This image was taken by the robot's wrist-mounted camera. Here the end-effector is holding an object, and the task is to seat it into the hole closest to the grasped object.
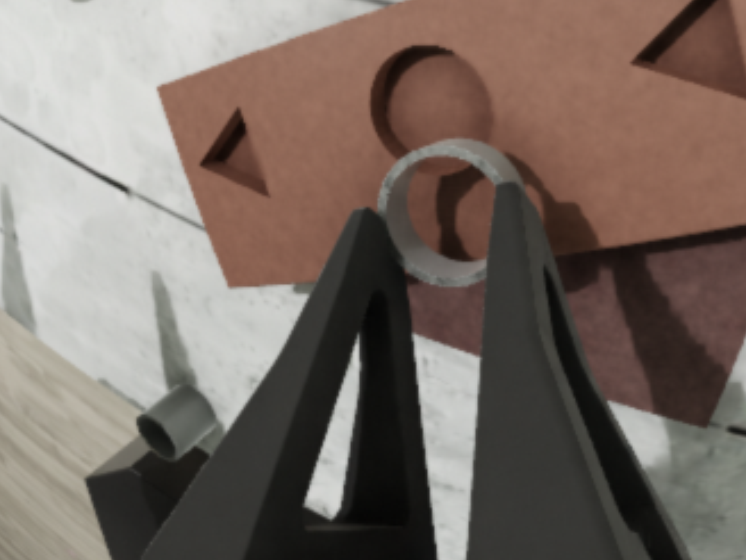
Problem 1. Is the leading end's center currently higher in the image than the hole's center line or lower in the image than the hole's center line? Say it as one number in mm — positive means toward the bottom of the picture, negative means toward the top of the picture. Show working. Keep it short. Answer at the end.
Leading end at x=461, y=205, hole at x=428, y=111
Gap along the axis ≈ 11.2 mm
Pushed straight in, it lands at x=481, y=186
Its miss has a component of 68.3 px toward the bottom of the picture
Scale that way ≈ 4.4 px/mm
Offset = 68.3 / 4.4 = 15.5 mm
Answer: +15.5

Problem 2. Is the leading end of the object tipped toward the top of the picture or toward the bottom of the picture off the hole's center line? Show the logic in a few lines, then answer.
Leading end at x=461, y=205
10 mm back along its center line: x=445, y=216
If it were straight, that would be at x=442, y=224
The difference has a component of 8.3 px toward the top of the picture
At about 4.8 px/mm, that's 8.3 / 4.8 = 1.7 mm
Its tail end leans asin(1.7 / 10) = 10° that way, so its leading end points toward the bottom of the picture
Answer: Down

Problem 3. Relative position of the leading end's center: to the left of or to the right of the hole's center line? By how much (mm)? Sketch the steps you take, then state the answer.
Leading end at x=461, y=205, hole at x=428, y=111
Gap along the axis ≈ 11.2 mm
Pushed straight in, it lands at x=481, y=186
Its miss has a component of 52.7 px to the right
Scale that way ≈ 4.34 px/mm
Offset = 52.7 / 4.34 = 12.1 mm
Answer: Right, 12.1 mm

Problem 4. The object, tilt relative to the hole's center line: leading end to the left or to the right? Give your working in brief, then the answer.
Leading end at x=461, y=205
10 mm back along its center line: x=445, y=216
If it were straight, that would be at x=442, y=224
The difference has a component of 3.0 px to the right
At about 4.96 px/mm, that's 3.0 / 4.96 = 0.6 mm
Its tail end leans asin(0.6 / 10) = 3° that way, so its leading end points to the left
Answer: Left

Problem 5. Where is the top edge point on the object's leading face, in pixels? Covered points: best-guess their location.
x=465, y=138

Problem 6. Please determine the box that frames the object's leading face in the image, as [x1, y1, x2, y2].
[399, 138, 528, 269]

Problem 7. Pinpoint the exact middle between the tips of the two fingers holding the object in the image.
x=443, y=207

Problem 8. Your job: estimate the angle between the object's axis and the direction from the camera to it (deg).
22 degrees

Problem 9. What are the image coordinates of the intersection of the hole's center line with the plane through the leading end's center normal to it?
x=405, y=125

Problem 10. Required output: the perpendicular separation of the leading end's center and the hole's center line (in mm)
19.7 mm
